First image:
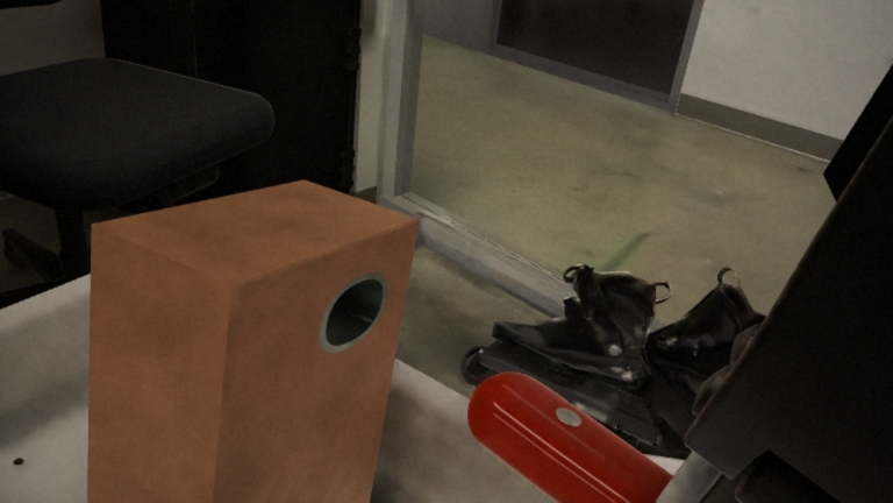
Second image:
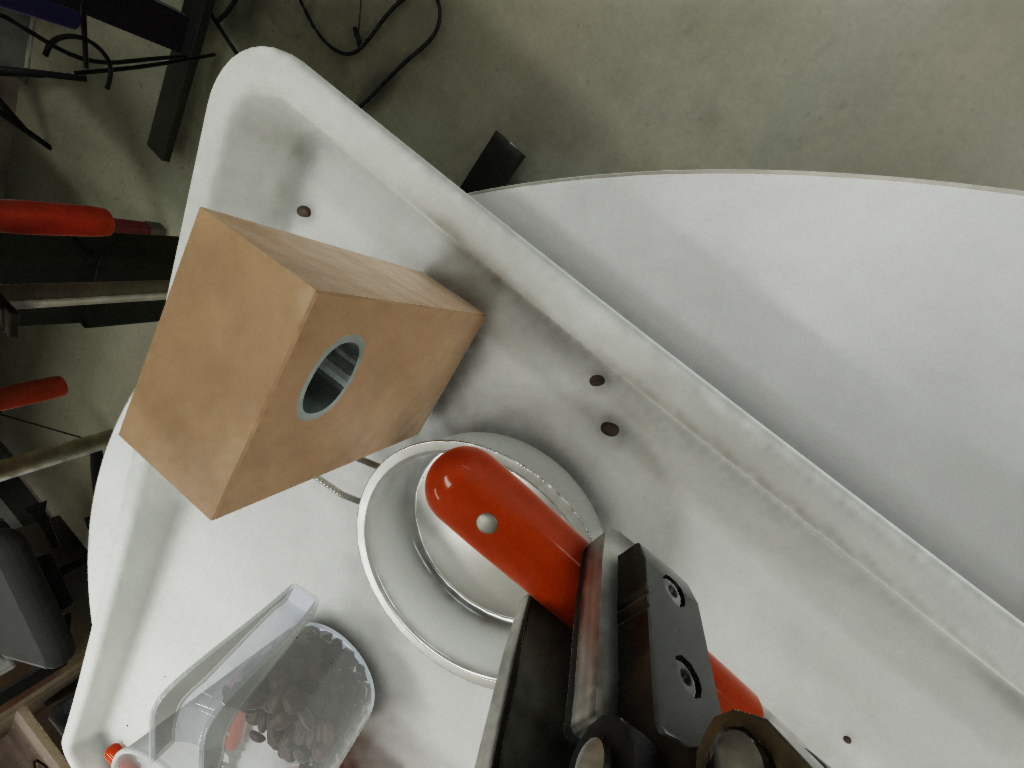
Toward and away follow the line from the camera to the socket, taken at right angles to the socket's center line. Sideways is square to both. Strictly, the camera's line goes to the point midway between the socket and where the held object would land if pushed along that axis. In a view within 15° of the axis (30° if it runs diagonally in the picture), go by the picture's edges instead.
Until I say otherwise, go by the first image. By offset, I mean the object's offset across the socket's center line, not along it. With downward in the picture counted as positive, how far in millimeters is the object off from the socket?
+4.2 mm

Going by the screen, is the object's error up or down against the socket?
The error is down on the screen.

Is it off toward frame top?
No

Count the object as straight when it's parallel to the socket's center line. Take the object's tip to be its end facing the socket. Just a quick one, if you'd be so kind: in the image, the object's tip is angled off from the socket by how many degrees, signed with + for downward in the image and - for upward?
-11.5°

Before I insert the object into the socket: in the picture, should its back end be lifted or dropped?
Lifted

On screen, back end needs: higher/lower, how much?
Higher, 11.5°

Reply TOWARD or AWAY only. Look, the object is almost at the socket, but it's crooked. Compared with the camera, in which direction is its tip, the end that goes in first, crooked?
AWAY
